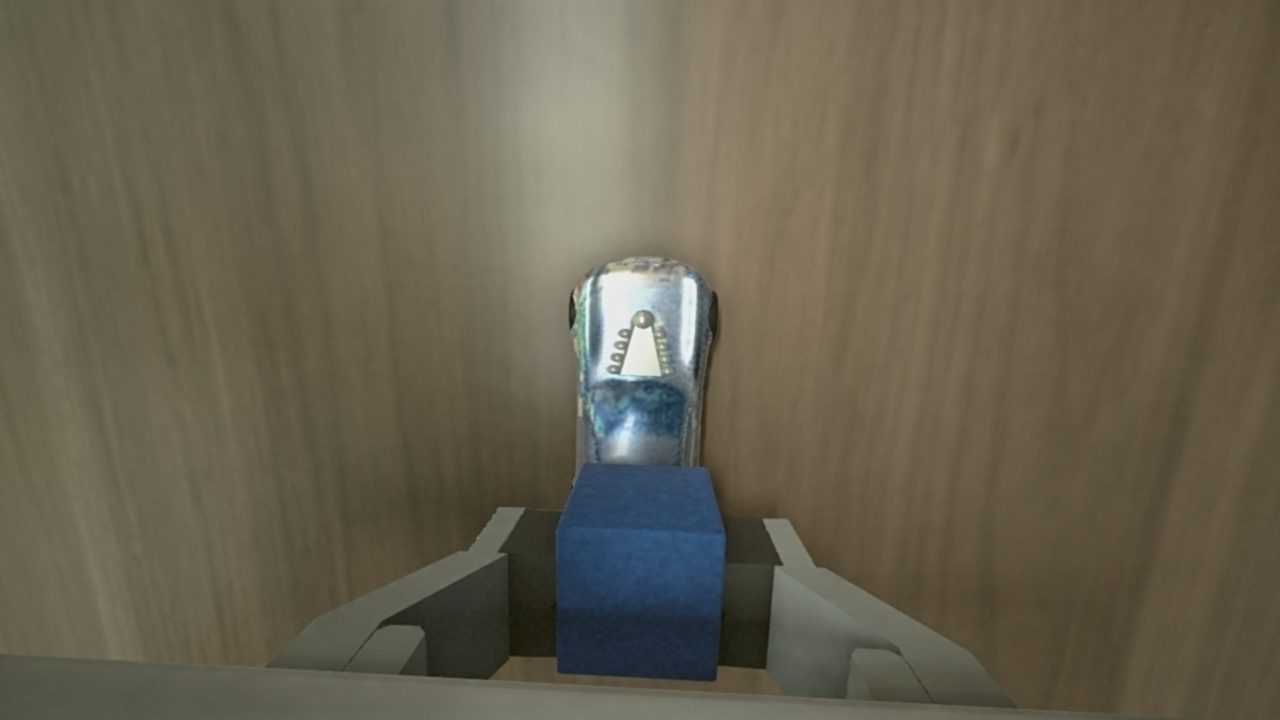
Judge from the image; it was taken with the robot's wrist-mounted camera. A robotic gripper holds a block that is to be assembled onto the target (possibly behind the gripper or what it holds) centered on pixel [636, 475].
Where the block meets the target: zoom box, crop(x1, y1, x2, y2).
crop(500, 370, 770, 640)
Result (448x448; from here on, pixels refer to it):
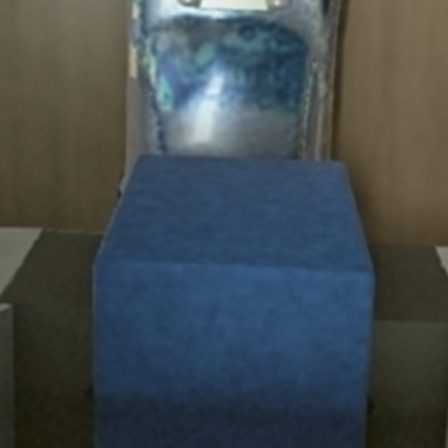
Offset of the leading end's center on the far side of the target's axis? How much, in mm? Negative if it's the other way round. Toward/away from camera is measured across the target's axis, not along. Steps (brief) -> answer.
Leading end at [237, 252], target at [225, 174]
Gap along the axis ≈ 8.5 mm
Pushed straight on, it lands at [239, 217]
Its miss has a component of 41.8 px away from the camera
Scale that way ≈ 6.94 px/mm
Offset = 41.8 / 6.94 = 6.0 mm
So: 6.0
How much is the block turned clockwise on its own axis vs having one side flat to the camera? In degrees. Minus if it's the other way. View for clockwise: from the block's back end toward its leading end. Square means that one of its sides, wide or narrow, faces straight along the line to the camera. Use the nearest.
-1
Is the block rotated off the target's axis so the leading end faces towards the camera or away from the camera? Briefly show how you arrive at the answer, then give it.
If it were straight, the block would be seen about 31° from end-on
It's seen about 29° from end-on
Its back end leans 31 - 29 = 2° towards the camera, so its leading end points away from the camera
So: away
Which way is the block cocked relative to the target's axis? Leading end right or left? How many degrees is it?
0 degrees
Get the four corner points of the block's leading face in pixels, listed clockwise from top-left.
[136, 151], [344, 160], [333, 348], [135, 339]
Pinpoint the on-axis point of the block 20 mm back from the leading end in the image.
[231, 359]
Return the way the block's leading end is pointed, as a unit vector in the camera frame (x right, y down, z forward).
[0.03, -0.17, 0.98]
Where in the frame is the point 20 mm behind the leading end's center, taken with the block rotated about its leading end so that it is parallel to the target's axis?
[230, 365]
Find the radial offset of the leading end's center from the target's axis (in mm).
6.4 mm
